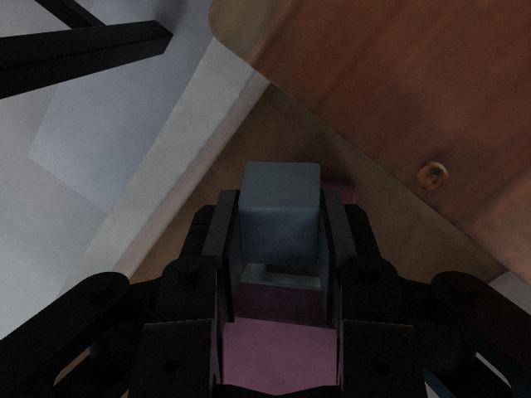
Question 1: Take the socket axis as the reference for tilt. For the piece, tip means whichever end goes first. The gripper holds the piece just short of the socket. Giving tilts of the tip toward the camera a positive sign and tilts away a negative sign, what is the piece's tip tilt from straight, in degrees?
-14°
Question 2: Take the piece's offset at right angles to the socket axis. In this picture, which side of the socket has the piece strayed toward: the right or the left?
It has strayed toward the left.
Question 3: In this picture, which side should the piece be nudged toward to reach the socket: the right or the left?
It should be nudged toward the right.
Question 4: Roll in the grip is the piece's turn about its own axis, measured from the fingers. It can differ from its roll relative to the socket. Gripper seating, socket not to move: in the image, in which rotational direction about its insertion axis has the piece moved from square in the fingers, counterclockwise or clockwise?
Clockwise
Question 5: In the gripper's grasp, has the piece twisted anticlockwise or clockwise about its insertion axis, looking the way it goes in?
Clockwise
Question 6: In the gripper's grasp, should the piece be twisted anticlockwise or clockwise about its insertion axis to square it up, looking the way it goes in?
Anticlockwise
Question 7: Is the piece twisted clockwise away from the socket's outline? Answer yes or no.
No
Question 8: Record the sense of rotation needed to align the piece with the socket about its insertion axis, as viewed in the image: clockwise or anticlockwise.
clockwise
